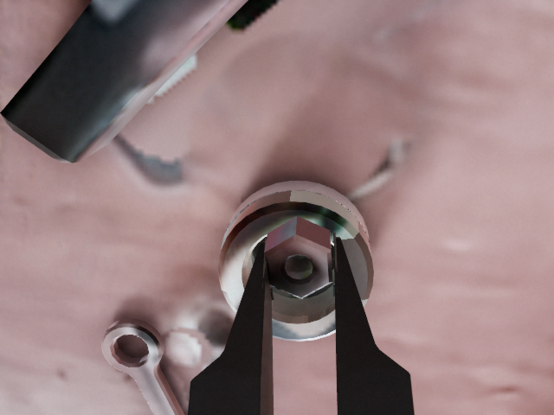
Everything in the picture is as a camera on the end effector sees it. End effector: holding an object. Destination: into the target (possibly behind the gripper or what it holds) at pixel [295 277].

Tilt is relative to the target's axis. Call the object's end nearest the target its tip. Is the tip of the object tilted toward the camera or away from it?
toward
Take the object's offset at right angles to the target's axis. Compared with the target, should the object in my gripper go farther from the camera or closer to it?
It should go farther from the camera.
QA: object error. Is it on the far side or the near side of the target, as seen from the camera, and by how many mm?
Near side, 11 mm
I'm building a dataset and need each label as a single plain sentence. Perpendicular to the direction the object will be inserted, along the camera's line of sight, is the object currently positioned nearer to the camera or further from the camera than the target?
It is positioned nearer to the camera.
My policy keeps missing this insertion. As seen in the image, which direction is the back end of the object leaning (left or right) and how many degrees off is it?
Right, 2 degrees
